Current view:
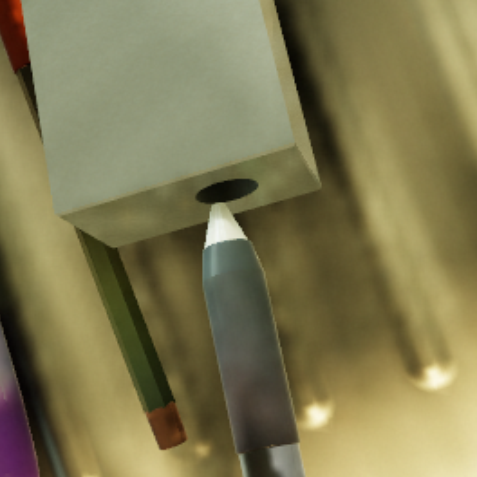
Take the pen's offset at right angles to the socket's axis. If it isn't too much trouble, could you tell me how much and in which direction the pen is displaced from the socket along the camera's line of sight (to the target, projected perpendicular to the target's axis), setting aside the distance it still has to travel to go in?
5.4 mm toward the camera

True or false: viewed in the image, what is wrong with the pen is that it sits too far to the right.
False

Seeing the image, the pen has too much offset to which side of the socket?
The left

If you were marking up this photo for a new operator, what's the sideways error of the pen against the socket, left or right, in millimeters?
Left, 2.1 mm
